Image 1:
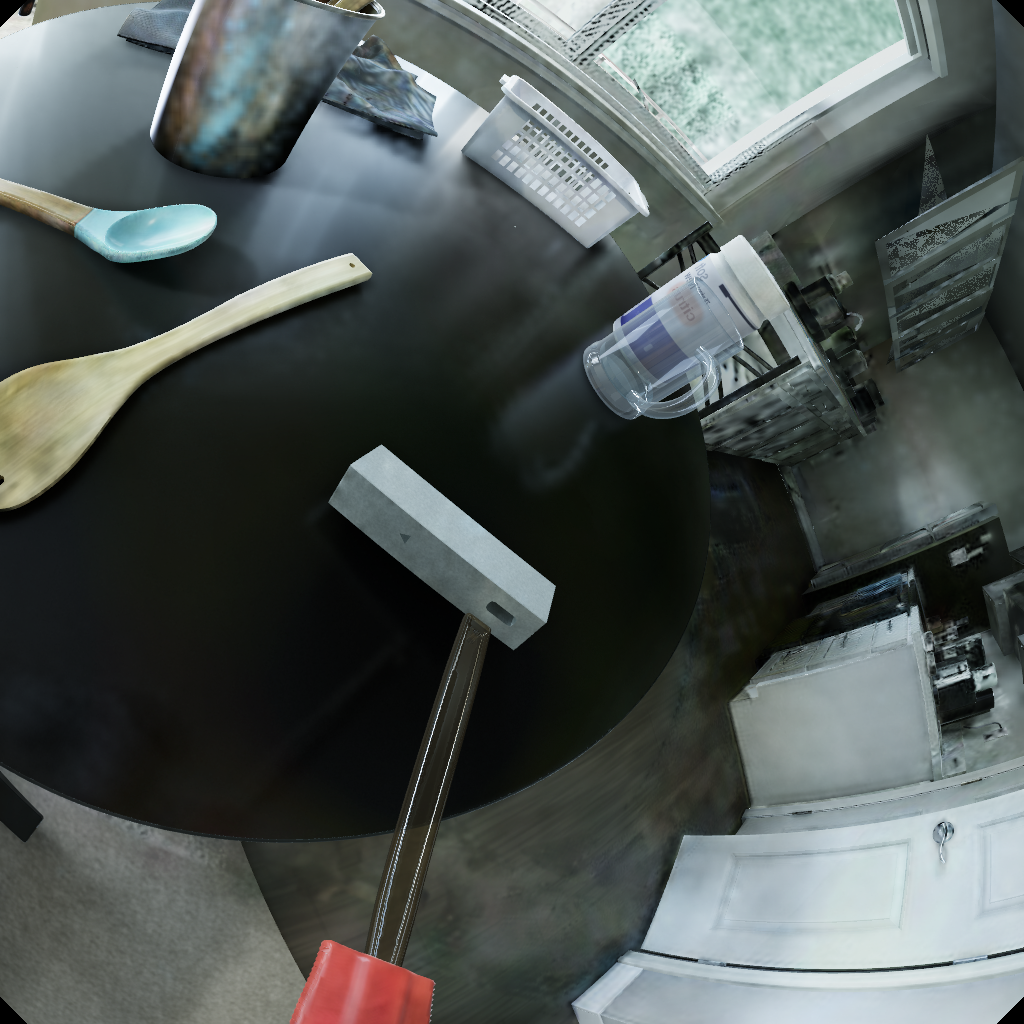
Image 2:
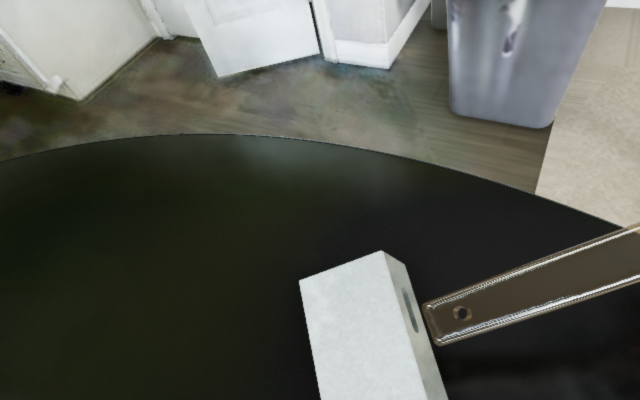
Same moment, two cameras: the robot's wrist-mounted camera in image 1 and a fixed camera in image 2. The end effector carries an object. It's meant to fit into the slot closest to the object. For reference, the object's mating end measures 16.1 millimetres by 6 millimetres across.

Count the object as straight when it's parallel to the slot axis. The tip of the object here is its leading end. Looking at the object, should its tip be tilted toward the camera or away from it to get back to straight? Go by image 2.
toward
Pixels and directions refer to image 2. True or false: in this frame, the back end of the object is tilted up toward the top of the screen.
True
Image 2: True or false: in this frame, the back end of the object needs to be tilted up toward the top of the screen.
False
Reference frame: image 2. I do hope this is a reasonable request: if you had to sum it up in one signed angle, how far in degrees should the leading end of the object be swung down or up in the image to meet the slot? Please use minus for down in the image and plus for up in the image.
+4°
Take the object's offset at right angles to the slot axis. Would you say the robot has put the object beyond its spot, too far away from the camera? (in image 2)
Yes
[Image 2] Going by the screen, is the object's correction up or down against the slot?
The correction is up on the screen.
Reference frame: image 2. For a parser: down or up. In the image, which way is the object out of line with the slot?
down
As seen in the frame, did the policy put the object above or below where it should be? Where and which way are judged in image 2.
Below
